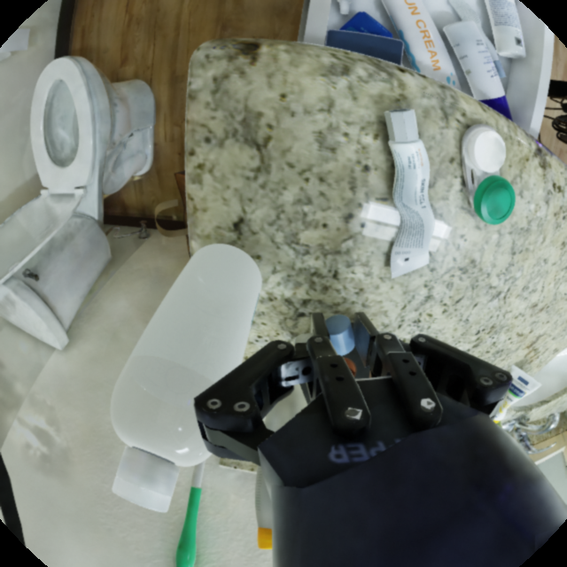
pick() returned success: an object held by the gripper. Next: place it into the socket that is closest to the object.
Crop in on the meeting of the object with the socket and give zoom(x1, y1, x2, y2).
zoom(300, 320, 400, 420)
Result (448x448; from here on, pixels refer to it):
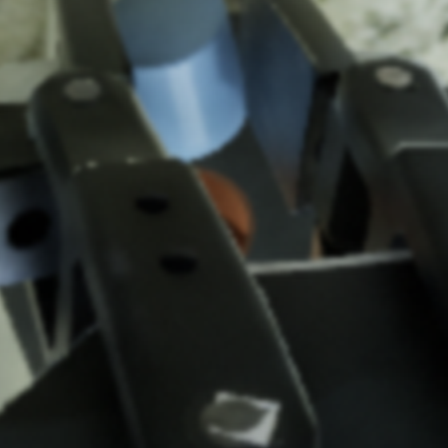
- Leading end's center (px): (183, 112)
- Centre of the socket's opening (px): (179, 230)
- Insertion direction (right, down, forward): [0.29, 0.77, 0.57]
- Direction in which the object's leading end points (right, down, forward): [0.32, 0.83, 0.46]
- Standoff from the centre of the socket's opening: 17 mm
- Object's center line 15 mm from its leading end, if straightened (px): (170, 51)
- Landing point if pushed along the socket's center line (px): (195, 173)
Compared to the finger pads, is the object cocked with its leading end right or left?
Right
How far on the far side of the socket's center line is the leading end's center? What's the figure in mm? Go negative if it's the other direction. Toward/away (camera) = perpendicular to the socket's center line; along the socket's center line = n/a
10
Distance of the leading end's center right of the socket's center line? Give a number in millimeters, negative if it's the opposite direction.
4
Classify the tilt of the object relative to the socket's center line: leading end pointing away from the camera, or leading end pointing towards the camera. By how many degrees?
Towards, 7 degrees
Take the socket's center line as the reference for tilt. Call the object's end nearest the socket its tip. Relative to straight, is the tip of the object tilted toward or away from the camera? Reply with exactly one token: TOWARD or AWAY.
TOWARD
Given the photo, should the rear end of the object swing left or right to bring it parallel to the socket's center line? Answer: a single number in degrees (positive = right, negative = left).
2
